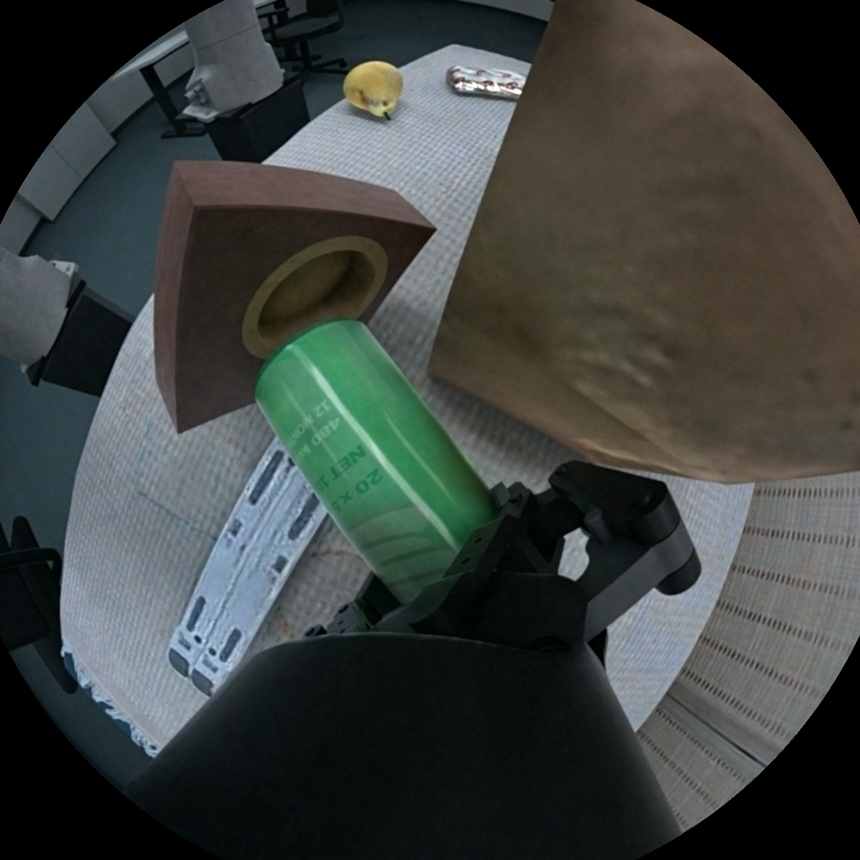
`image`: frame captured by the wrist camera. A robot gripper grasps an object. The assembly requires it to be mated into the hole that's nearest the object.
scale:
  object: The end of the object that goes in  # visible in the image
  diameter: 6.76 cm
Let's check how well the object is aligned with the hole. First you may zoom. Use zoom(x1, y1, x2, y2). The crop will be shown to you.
zoom(100, 140, 630, 670)
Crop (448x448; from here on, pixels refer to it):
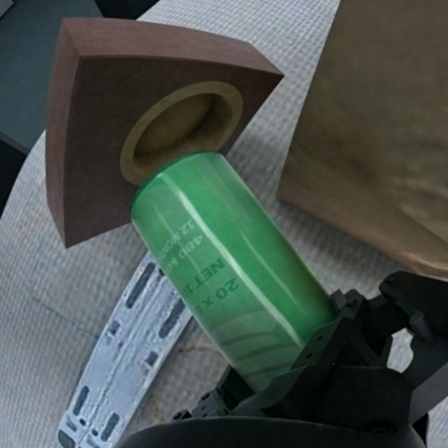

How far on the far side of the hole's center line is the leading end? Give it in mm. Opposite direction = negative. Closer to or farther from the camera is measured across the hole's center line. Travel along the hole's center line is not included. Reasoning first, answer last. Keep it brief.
Leading end at [177, 188], hole at [184, 138]
Gap along the axis ≈ 18.9 mm
Pushed straight in, it lands at [162, 166]
Its miss has a component of 9.6 px away from the camera
Scale that way ≈ 0.83 px/mm
Offset = 9.6 / 0.83 = 11.6 mm
So: 11.6
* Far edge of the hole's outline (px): [197, 161]
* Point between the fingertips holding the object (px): [293, 340]
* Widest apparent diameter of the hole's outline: 116 px
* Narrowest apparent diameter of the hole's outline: 61 px
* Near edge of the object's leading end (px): [158, 167]
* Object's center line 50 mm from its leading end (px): [223, 254]
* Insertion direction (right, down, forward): [-0.60, -0.79, 0.06]
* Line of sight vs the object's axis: 65°
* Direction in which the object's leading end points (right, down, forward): [-0.60, -0.80, 0.06]
